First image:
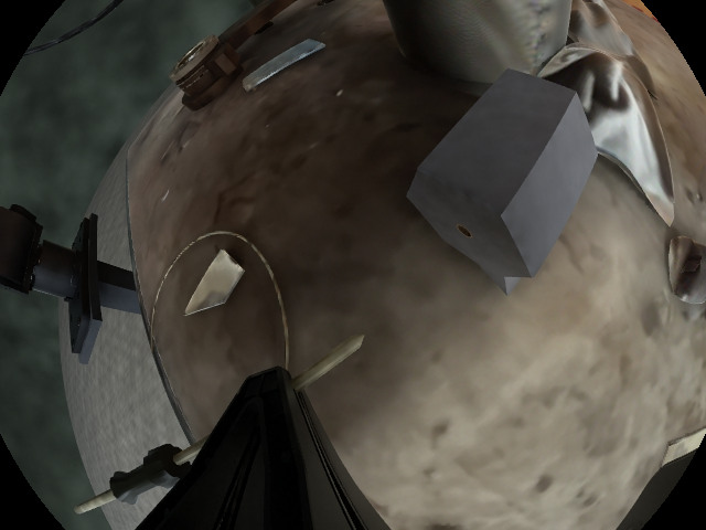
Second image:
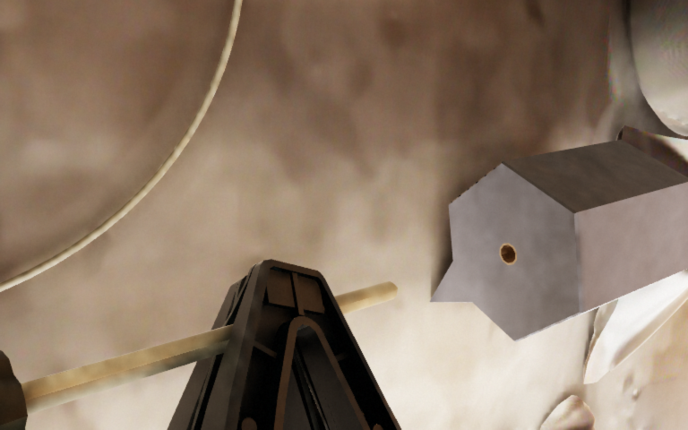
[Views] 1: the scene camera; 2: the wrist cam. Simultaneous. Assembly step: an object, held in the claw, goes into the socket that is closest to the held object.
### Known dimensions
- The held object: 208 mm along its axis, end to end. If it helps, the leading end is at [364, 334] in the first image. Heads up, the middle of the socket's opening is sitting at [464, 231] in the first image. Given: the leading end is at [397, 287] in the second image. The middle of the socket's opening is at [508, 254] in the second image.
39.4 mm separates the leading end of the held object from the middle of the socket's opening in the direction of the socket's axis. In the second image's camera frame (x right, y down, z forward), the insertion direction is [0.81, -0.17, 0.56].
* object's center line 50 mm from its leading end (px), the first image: [229, 429]
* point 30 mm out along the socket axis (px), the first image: [395, 313]
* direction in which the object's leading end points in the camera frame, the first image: [0.79, -0.60, 0.12]
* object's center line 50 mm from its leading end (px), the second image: [206, 344]
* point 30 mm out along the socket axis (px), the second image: [419, 281]
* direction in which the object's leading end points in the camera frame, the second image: [0.65, -0.09, 0.75]
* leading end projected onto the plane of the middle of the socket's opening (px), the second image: [520, 250]
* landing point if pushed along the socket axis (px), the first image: [459, 222]

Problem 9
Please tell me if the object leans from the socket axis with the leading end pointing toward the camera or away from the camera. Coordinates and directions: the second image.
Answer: away

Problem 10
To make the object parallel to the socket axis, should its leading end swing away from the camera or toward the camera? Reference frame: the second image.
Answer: toward

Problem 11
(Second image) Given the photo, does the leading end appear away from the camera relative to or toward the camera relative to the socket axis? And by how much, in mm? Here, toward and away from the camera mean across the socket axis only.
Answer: toward, 4 mm
